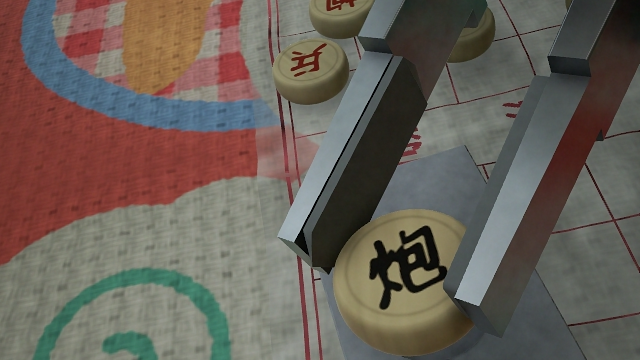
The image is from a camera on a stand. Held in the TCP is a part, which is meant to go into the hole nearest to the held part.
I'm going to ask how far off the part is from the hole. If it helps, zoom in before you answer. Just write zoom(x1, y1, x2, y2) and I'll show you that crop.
zoom(270, 60, 570, 360)
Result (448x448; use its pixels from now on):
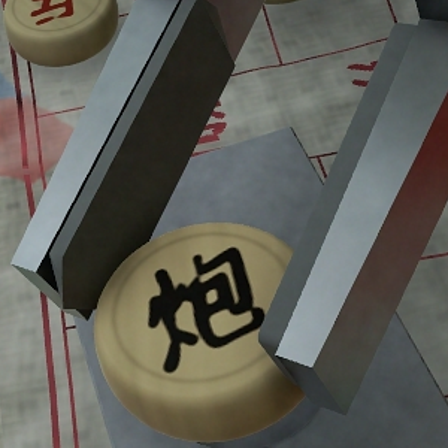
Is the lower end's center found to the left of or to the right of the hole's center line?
Left
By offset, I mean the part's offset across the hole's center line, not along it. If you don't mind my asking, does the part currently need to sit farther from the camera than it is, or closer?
farther
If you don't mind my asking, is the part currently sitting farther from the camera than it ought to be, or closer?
closer
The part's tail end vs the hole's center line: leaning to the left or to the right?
Left
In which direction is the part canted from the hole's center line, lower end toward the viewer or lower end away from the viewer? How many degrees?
Toward, 5 degrees
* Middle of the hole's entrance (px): (234, 360)
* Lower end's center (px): (217, 353)
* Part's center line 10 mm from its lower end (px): (201, 307)
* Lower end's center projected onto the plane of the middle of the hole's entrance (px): (230, 441)
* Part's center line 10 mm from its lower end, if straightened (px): (211, 311)
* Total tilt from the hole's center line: 8 degrees
